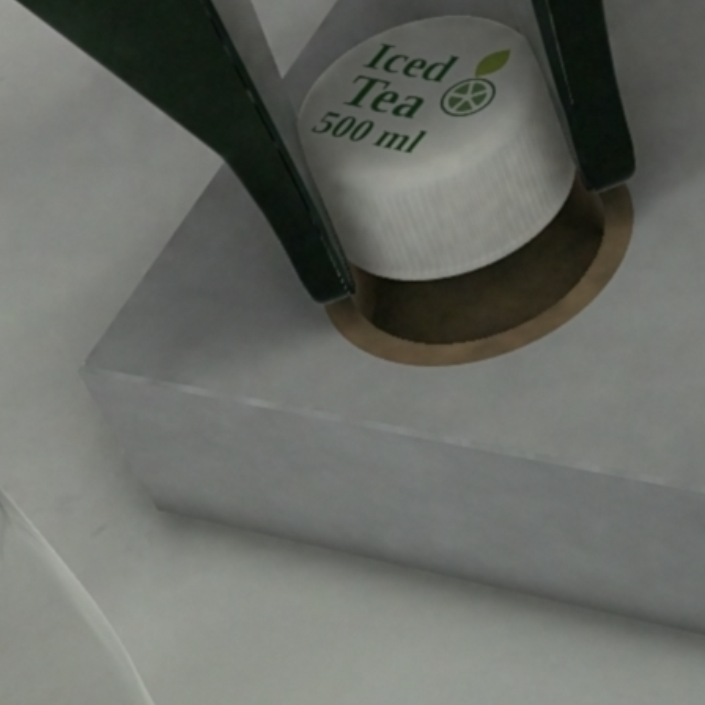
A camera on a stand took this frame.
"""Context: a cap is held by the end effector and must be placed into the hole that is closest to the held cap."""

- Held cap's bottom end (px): [451, 190]
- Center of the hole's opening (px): [474, 245]
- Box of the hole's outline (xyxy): [347, 153, 604, 344]
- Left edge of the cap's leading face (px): [331, 236]
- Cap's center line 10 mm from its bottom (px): [427, 127]
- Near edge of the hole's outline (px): [508, 330]
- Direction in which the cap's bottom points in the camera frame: [0.32, 0.68, 0.66]
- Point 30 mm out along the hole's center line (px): [398, 54]
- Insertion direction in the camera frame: [0.32, 0.67, 0.67]
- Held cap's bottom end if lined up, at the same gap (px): [468, 229]
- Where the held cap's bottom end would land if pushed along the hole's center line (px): [457, 205]
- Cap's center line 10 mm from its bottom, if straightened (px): [426, 128]

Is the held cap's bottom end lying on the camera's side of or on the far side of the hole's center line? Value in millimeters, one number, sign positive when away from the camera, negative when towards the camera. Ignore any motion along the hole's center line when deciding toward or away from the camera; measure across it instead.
8

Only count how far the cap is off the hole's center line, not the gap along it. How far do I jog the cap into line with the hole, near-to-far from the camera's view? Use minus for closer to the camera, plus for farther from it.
-8 mm

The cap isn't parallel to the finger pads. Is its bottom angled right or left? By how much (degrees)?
0°
